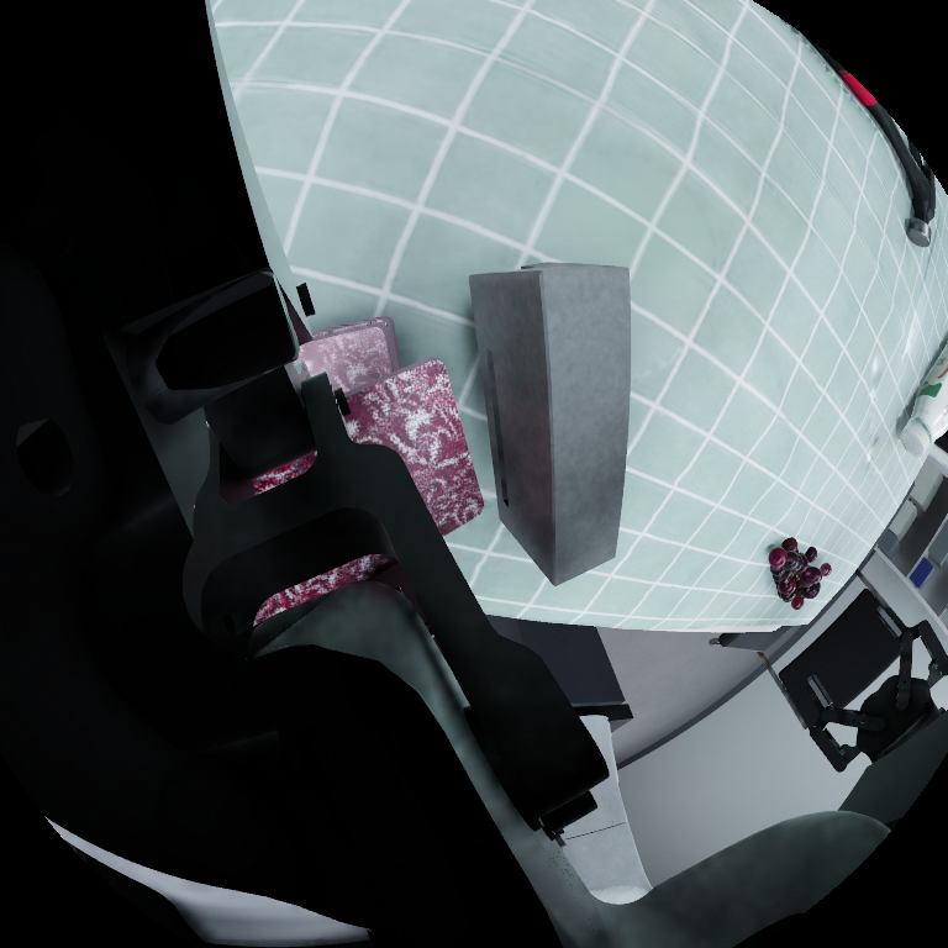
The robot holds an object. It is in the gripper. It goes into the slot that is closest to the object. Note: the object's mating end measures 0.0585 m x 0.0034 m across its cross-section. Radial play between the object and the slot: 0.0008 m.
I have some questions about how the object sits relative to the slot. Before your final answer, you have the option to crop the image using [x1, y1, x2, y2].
[290, 240, 650, 600]
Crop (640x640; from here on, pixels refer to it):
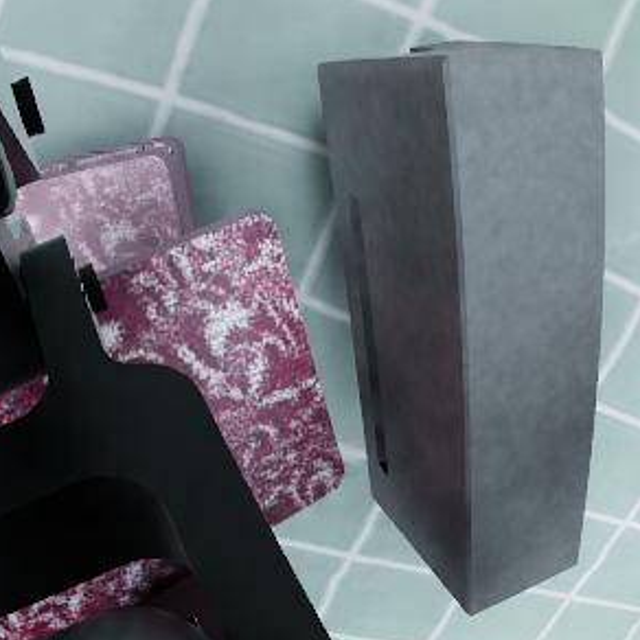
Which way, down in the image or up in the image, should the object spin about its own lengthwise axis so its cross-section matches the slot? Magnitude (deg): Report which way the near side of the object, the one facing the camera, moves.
4° down
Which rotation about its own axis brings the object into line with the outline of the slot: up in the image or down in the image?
Down
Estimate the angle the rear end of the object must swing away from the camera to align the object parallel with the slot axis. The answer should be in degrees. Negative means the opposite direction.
12
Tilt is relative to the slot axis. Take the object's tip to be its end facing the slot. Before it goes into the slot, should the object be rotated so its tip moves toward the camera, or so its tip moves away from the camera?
It should be rotated so its tip moves toward the camera.
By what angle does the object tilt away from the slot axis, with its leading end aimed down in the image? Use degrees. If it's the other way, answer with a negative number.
-11
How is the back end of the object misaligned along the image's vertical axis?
Tilted down
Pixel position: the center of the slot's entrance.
(370, 345)
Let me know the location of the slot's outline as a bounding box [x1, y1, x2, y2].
[348, 192, 387, 475]
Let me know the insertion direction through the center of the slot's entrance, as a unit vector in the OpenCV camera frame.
[0.92, -0.30, 0.26]
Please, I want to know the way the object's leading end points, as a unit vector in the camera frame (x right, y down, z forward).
[0.78, -0.46, 0.42]
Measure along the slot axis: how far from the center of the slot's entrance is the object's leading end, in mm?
12.2 mm
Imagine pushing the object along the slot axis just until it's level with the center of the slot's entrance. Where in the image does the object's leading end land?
(369, 335)
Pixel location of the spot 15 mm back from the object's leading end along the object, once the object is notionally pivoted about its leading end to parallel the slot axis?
(233, 375)
